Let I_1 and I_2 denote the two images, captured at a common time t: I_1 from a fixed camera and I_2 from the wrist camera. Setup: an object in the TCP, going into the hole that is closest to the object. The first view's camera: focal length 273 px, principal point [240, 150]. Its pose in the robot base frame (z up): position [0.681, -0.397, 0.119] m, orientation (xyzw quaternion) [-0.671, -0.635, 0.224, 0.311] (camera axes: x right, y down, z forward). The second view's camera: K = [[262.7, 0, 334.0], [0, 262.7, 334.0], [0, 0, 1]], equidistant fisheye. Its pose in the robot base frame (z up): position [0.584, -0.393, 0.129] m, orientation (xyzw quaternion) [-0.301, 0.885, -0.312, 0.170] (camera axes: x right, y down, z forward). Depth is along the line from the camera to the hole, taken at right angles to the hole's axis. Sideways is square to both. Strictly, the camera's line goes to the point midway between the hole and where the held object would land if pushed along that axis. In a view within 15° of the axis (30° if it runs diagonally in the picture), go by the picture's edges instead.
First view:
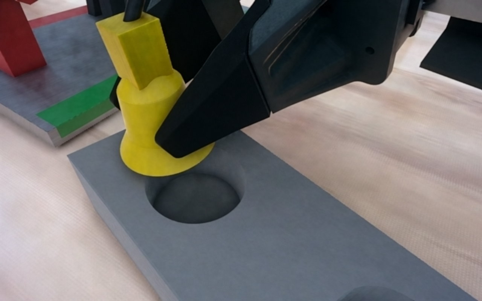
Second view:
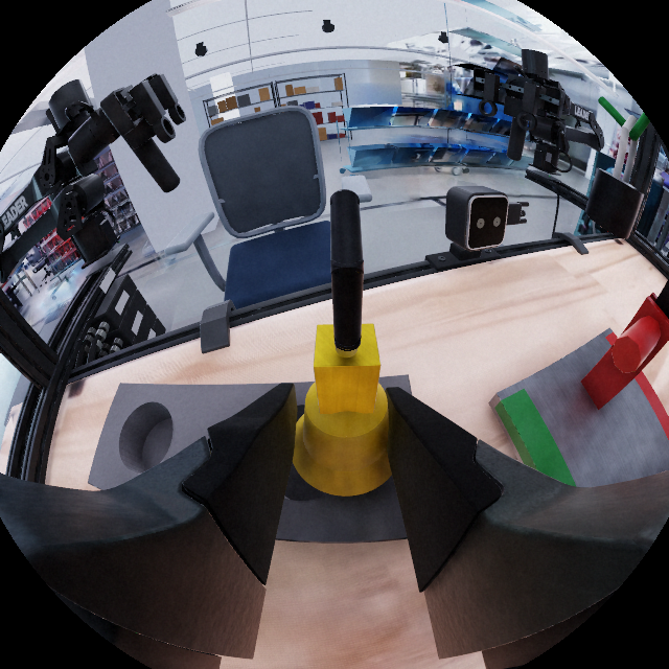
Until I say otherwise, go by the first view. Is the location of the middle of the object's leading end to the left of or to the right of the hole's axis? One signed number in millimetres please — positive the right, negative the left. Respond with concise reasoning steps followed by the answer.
Bottom at [169, 138], hole at [196, 179]
Gap along the axis ≈ 8.9 mm
Pushed straight in, it lands at [171, 154]
Its miss has a component of 23.5 px to the left
Scale that way ≈ 2.67 px/mm
Offset = 23.5 / 2.67 = 8.8 mm
=> -8.8

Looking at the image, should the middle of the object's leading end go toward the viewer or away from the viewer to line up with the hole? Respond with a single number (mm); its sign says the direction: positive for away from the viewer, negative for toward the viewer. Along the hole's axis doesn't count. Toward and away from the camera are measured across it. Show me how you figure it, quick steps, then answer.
The first view: bottom at [169, 138], hole at [196, 179]
The second view: bottom at [346, 442], hole at [301, 450]
Let g be the gap along the axis, d the offset away from the first view's camera, and s the offset to the right in the first view
s ≈ -8.8 mm
In the first view it looks 15.7 mm out along the axis: 0.63 g + 0.78 d + 0.05 s = 15.7
In the second view it looks -6.8 mm out along the axis: 0.35 g - 0.9 d - 0.26 s = -6.8
Solving: g = 8.9 mm, d = 13.5 mm
=> -13.5

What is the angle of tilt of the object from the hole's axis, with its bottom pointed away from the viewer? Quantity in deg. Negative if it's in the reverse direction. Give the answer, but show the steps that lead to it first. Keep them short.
If it were straight, the object would be seen about 48° from end-on
It's seen about 48° from end-on
Its top leans 48 - 48 = 0°
=> 0

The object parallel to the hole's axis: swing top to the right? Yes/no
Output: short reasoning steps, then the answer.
Bottom at [169, 138]
30 mm back along its center line: [143, 65]
If it were straight, that would be at [160, 63]
The difference has a component of 16.9 px to the left
At about 3.54 px/mm, that's 16.9 / 3.54 = 4.8 mm
Its top leans asin(4.8 / 30) = 9° that way, so its bottom points to the right
=> Yes

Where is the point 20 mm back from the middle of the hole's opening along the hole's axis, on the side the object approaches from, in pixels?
[195, 139]

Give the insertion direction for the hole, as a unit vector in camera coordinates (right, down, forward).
[-0.09, 0.70, 0.71]

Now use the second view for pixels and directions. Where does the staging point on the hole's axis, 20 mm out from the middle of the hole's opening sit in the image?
[286, 431]

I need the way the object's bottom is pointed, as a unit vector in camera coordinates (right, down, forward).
[0.03, 0.76, 0.65]

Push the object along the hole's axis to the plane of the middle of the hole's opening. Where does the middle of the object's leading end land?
[347, 450]

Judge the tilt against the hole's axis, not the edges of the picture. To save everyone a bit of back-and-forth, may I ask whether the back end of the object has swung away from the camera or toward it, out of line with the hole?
Away
